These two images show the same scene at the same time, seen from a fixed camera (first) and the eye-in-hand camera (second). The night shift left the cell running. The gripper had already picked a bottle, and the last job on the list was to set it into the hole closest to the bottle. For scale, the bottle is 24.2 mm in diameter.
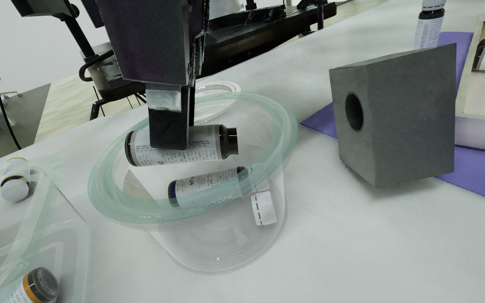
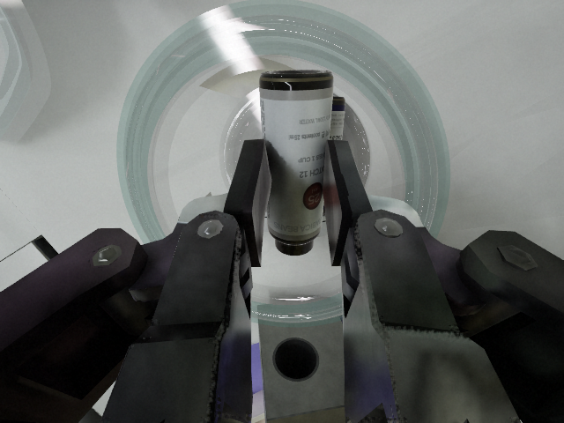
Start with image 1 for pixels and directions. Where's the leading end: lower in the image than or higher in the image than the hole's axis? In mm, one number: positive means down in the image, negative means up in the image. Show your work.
Leading end at (237, 140), hole at (353, 112)
Gap along the axis ≈ 79.0 mm
Pushed straight in, it lands at (355, 113)
Its miss has a component of 1.3 px down in the image
Scale that way ≈ 1.53 px/mm
Offset = 1.3 / 1.53 = 0.8 mm
So: 0.8
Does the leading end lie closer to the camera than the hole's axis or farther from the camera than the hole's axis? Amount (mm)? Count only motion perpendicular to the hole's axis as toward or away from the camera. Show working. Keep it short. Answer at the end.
Image 1: leading end at (237, 140), hole at (353, 112)
Image 2: leading end at (294, 242), hole at (295, 357)
Let g be the gap along the axis, d the offset away from image 1's camera, and s the offset downward in image 1
s ≈ 0.8 mm
In image 1 it looks 72.2 mm out along the axis: 0.92 g + 0.39 d = 72.2
In image 2 it looks -2.2 mm across the axis (right is positive): 0.89 d - 0.45 s = -2.2
Solving: g = 79.4 mm, d = -2.1 mm
So: 2.1 mm closer
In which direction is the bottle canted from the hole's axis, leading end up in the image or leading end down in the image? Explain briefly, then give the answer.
Leading end at (237, 140)
50 mm back along its center line: (162, 146)
If it were straight, that would be at (166, 157)
The difference has a component of 11.2 px up in the image
At about 1.48 px/mm, that's 11.2 / 1.48 = 7.6 mm
Its tail end leans asin(7.6 / 50) = 9° that way, so its leading end points down in the image
So: Down
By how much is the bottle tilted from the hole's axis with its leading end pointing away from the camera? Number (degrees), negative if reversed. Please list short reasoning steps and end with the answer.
Leading end at (237, 140)
50 mm back along its center line: (162, 146)
If it were straight, that would be at (166, 157)
The difference has a component of 2.2 px closer to the camera
At about 0.57 px/mm, that's 2.2 / 0.57 = 3.9 mm
Its tail end leans asin(3.9 / 50) = 4° that way, so its leading end points farther from the camera
So: 4
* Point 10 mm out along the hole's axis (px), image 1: (338, 116)
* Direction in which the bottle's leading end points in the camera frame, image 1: [1.00, -0.08, 0.02]
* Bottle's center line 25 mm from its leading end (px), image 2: (294, 196)
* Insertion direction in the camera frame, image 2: [0.00, 0.92, 0.39]
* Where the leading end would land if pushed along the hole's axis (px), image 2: (292, 357)
